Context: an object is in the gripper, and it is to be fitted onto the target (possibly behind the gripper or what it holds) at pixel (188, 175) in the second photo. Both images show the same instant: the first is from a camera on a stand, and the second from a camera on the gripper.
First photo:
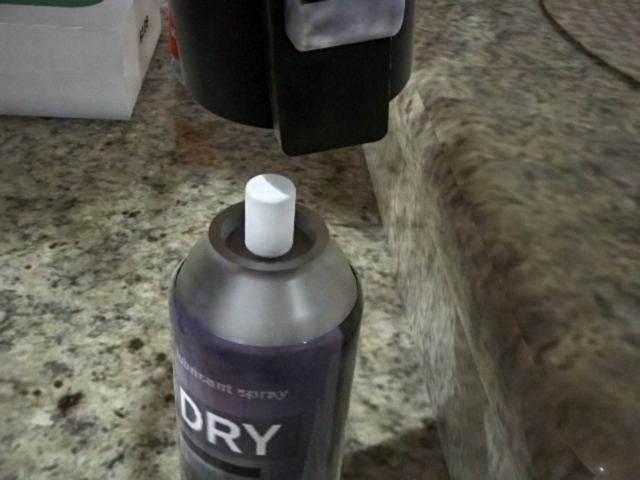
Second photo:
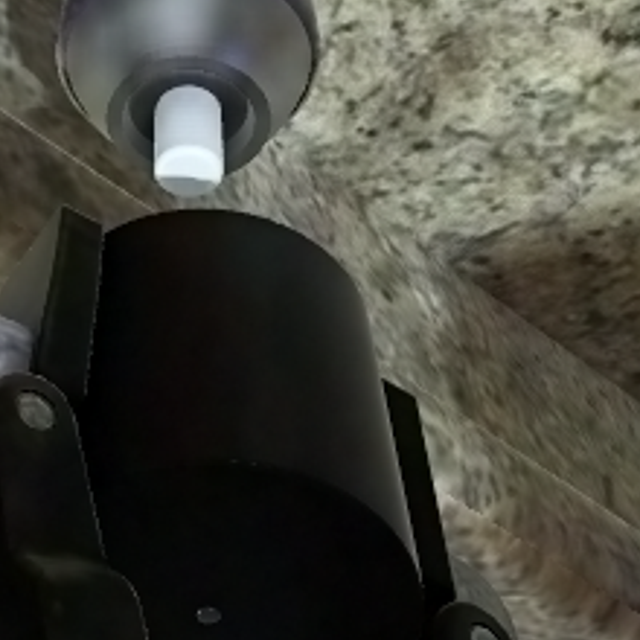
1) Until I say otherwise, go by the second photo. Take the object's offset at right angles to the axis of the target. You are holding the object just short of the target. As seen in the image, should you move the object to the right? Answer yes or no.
No

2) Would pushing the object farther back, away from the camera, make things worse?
Yes

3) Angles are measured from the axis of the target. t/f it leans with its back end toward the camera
true

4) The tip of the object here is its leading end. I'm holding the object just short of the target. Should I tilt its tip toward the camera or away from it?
Toward the camera.
